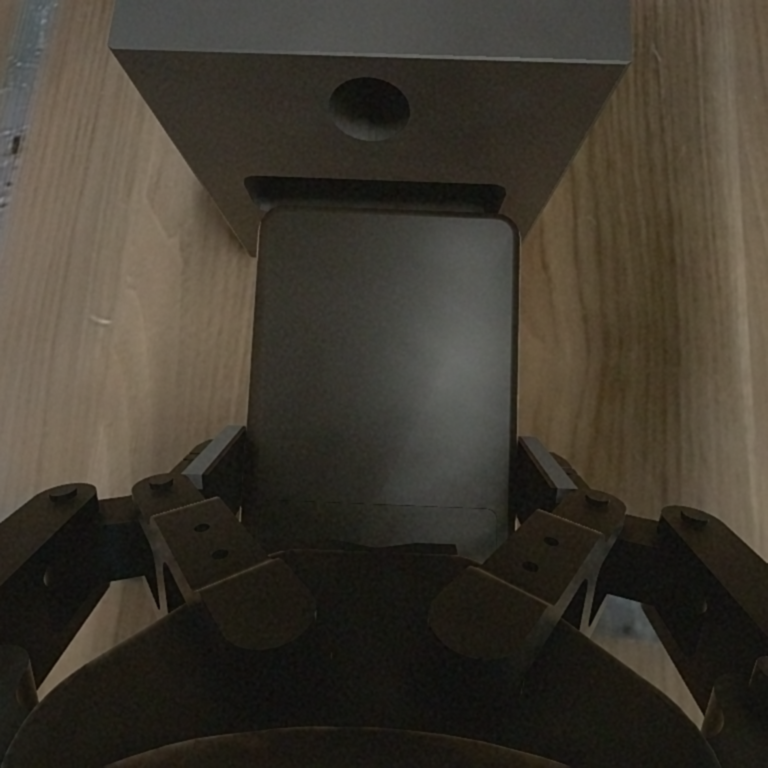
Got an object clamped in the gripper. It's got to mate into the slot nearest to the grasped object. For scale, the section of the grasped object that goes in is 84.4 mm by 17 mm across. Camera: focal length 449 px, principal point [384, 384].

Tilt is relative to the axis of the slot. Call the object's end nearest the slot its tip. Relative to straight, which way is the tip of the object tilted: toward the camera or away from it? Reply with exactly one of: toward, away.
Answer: toward
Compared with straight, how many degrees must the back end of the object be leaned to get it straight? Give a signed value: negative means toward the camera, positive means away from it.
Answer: -5.6°
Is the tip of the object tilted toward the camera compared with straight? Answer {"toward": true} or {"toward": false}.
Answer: {"toward": true}
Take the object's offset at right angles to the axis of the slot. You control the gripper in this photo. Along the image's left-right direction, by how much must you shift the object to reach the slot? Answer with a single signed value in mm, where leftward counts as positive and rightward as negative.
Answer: +5.7 mm
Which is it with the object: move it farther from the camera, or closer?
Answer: Move it farther from the camera, 6.8 mm.
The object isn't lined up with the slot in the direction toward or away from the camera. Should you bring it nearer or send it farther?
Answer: Farther
